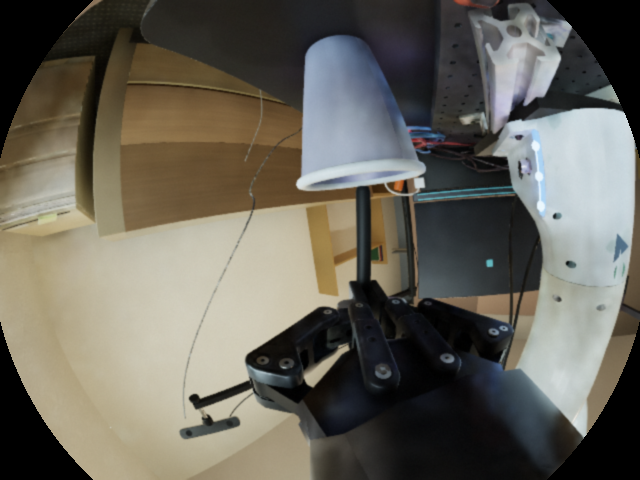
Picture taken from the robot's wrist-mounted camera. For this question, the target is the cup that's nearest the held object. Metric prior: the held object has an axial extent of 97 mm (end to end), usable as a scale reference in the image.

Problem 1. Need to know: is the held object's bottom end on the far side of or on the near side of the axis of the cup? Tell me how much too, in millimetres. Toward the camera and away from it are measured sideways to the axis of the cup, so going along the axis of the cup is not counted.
Can't tell exactly from this view: somewhere between 2.0 mm to the near side and 27.0 mm to the far side. A closer look or another angle would help.
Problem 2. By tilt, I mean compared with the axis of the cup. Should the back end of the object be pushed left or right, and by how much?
Right, 6.2°
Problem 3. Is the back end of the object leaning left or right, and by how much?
Left, 6.2°
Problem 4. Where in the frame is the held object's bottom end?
[362, 186]
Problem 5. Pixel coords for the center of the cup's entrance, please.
[361, 181]
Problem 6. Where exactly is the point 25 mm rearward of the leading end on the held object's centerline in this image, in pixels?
[363, 221]
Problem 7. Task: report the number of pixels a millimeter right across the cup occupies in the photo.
1.4
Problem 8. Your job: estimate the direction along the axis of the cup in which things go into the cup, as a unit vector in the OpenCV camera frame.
[-0.14, -0.98, -0.13]
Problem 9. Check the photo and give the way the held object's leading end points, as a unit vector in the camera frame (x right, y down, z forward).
[-0.02, -1.00, -0.08]
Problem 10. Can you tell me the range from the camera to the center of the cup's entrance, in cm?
15.8 cm
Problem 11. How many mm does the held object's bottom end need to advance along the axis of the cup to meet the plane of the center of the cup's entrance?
3.2 mm
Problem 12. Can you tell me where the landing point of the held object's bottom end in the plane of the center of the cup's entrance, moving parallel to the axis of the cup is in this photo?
[362, 182]
